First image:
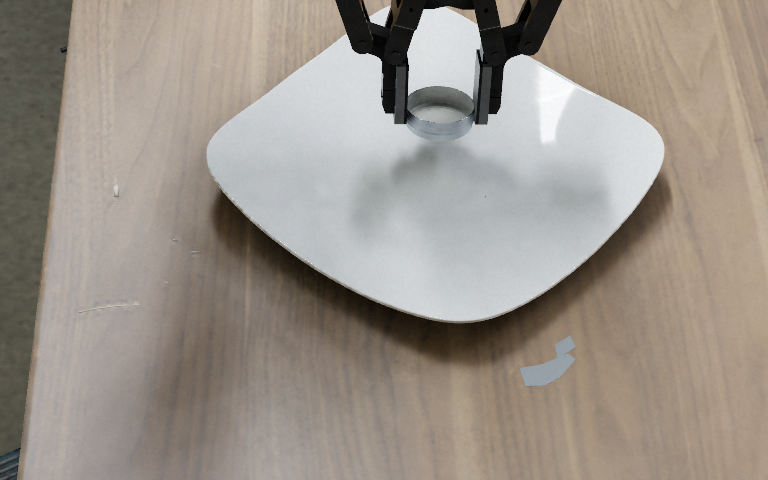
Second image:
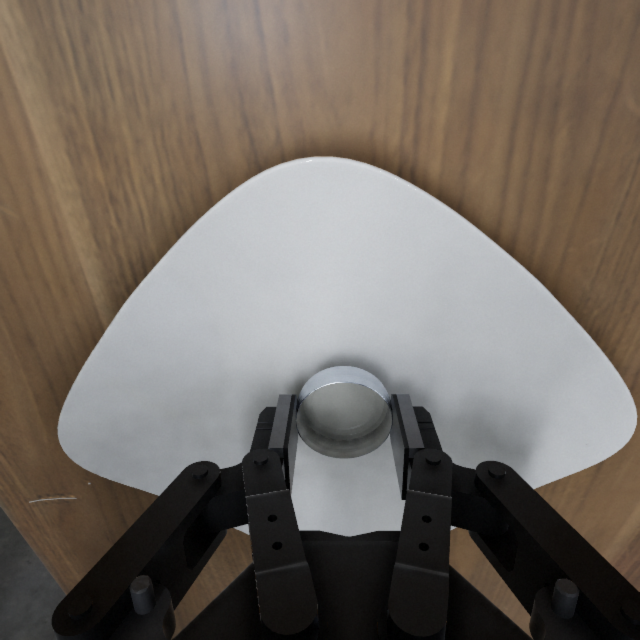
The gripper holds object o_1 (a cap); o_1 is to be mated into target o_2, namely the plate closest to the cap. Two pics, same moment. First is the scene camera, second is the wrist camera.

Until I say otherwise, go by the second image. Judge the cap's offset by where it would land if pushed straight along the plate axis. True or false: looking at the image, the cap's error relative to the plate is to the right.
True
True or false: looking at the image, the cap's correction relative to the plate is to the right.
False
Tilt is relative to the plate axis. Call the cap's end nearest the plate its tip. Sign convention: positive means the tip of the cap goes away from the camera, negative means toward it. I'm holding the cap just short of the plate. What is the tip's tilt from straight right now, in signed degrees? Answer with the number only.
10
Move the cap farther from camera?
Yes
